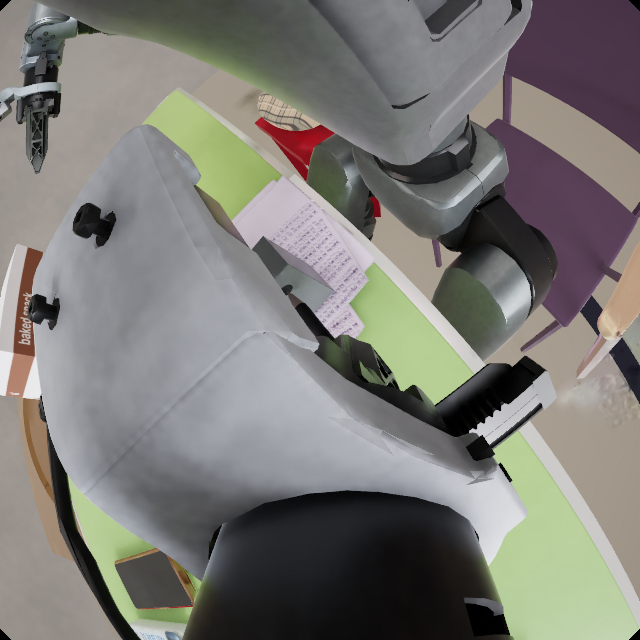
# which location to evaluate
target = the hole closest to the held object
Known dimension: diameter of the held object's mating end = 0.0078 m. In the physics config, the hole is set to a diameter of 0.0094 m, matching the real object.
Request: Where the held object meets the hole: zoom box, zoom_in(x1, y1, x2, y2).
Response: zoom_in(260, 250, 360, 350)
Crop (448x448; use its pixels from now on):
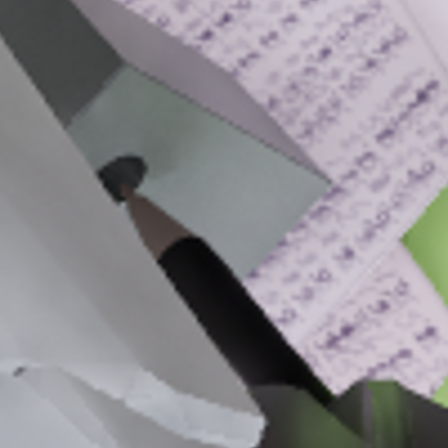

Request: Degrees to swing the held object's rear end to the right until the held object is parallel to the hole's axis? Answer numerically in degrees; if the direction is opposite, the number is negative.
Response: 0

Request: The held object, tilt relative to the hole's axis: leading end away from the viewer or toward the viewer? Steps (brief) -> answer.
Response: Leading end at x=121, y=185
30 mm back along its center line: x=239, y=331
If it were straight, that would be at x=247, y=340
The difference has a component of 10.8 px toward the viewer
At about 3.69 px/mm, that's 10.8 / 3.69 = 2.9 mm
Its rear end leans asin(2.9 / 30) = 6° that way, so its leading end points away from the viewer
=> Away

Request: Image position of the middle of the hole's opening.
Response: x=116, y=182

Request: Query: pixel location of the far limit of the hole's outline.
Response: x=129, y=197

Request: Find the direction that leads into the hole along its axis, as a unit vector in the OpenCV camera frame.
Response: [-0.57, -0.68, 0.45]

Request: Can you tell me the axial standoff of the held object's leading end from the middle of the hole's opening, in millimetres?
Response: 0.7

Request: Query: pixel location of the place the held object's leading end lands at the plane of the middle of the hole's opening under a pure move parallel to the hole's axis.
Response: x=119, y=182
